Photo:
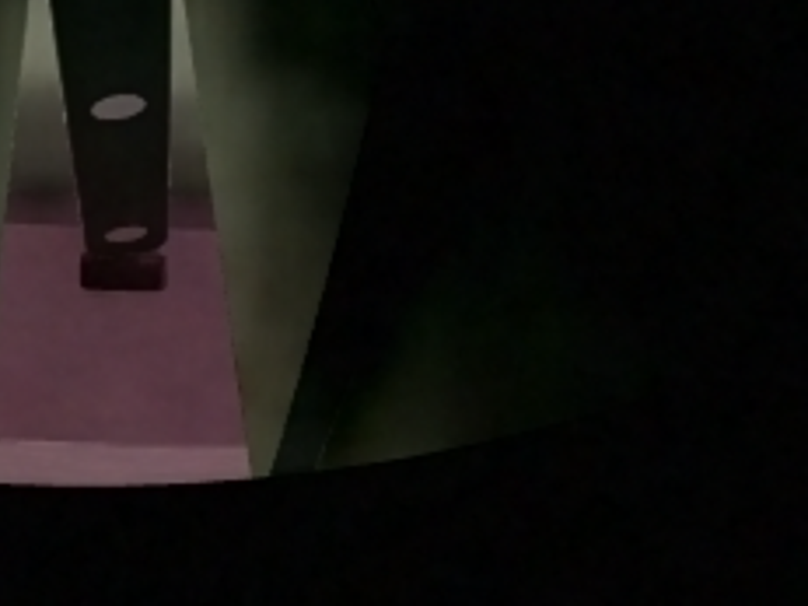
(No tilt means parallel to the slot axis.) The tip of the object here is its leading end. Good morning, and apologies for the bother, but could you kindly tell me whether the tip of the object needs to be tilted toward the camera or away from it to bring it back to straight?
Toward

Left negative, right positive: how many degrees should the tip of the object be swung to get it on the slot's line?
-3°

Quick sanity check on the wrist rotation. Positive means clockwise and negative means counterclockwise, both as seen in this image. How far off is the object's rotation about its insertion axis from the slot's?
-9°

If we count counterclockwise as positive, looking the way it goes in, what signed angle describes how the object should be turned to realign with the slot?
-9°

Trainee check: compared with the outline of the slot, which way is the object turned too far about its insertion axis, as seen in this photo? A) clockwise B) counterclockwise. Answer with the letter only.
B
